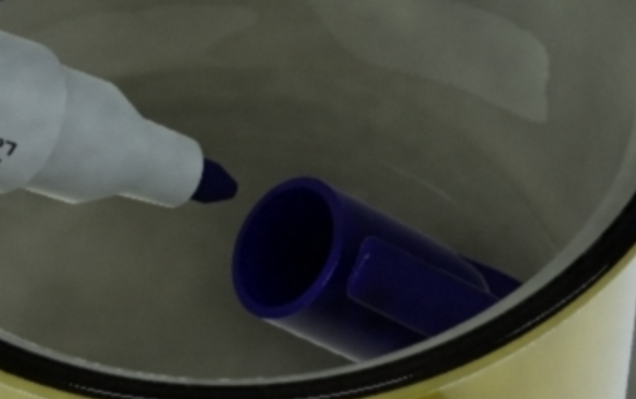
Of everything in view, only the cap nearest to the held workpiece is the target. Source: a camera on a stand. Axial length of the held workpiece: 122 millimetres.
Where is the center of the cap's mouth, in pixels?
(285, 246)
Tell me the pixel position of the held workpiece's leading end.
(234, 191)
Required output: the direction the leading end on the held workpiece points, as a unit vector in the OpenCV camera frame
[0.75, 0.24, 0.61]
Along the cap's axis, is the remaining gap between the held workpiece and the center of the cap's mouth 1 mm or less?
No
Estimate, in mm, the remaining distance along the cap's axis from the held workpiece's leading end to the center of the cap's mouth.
15.6 mm
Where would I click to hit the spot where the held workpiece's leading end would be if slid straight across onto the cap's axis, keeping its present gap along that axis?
(184, 197)
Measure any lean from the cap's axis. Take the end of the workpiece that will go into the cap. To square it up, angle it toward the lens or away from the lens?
Away from the lens
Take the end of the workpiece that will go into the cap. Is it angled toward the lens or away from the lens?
Toward the lens
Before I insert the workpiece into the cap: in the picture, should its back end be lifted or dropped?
Lifted
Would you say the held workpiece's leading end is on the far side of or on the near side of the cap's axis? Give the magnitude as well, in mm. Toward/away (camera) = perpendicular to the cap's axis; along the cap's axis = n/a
Near side, 6.4 mm
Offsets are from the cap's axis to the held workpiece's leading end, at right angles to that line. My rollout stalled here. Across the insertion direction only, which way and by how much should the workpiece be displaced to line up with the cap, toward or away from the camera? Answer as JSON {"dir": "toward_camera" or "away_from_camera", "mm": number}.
{"dir": "away_from_camera", "mm": 6.4}
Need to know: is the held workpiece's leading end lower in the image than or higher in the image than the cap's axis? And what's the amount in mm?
Higher, 2.8 mm
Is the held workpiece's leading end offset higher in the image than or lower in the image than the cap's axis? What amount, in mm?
Higher, 2.8 mm
